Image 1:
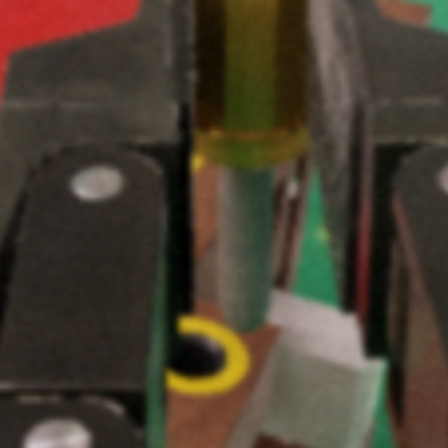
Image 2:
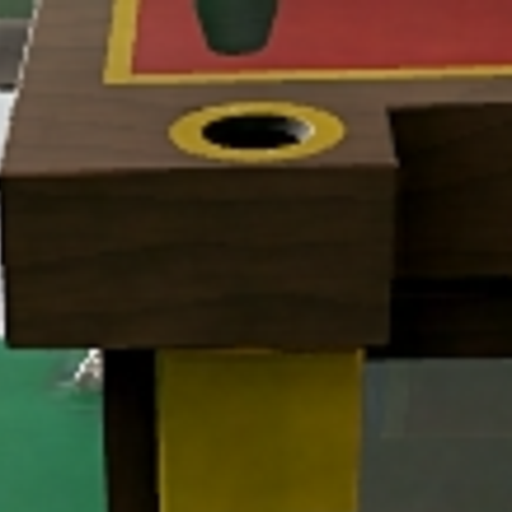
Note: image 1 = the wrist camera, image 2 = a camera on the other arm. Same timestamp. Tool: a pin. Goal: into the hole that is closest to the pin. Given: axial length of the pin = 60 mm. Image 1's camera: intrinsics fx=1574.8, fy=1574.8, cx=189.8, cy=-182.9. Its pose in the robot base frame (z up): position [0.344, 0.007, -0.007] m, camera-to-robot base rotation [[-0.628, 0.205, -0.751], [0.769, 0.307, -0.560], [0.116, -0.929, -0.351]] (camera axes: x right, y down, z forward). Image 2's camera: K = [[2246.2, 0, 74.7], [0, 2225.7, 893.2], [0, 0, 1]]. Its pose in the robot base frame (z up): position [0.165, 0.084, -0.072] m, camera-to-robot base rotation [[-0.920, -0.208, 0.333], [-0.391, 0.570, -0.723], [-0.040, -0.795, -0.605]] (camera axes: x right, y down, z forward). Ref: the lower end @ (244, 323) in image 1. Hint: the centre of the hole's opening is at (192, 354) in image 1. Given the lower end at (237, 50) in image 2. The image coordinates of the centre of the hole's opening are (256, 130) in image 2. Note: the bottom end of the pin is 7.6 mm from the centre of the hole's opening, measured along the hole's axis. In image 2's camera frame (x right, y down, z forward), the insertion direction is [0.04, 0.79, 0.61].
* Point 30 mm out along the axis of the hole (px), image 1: (224, 131)
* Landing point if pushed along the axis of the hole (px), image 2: (236, 157)
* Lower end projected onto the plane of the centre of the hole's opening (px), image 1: (235, 378)
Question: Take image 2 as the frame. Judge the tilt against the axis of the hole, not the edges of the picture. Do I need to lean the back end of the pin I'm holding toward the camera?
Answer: Yes.
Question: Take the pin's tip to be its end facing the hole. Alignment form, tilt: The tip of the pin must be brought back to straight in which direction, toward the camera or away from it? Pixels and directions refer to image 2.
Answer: The tip must be brought back 7° away from the camera.
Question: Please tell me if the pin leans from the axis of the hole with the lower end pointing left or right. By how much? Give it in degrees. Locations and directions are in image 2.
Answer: Right, 1 degree
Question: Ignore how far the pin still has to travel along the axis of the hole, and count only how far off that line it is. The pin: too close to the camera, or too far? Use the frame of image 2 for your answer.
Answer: Too close
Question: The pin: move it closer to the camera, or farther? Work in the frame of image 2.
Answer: Farther
